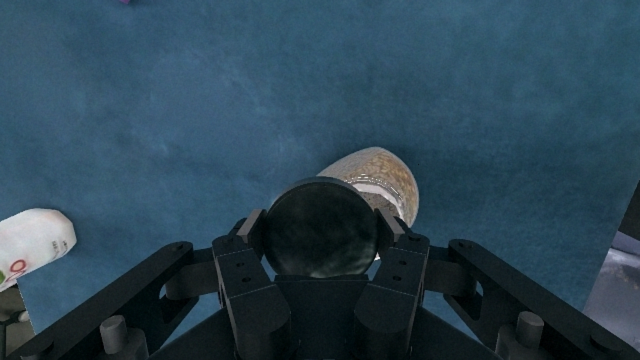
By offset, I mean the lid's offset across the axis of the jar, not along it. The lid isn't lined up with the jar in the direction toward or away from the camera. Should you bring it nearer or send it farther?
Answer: Farther
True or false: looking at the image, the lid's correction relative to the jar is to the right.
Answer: True
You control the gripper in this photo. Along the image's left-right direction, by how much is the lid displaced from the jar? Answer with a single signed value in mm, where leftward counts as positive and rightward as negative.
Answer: +27 mm
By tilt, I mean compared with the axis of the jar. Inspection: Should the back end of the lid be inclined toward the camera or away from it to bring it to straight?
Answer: The back end should be inclined 4° away from the camera.
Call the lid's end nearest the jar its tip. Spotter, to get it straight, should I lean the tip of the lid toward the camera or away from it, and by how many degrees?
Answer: Toward the camera, 4°
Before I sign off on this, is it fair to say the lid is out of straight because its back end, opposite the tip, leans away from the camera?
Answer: No
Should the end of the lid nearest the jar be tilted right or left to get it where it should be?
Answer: right
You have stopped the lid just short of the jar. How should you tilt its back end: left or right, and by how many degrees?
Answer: Left, 6°
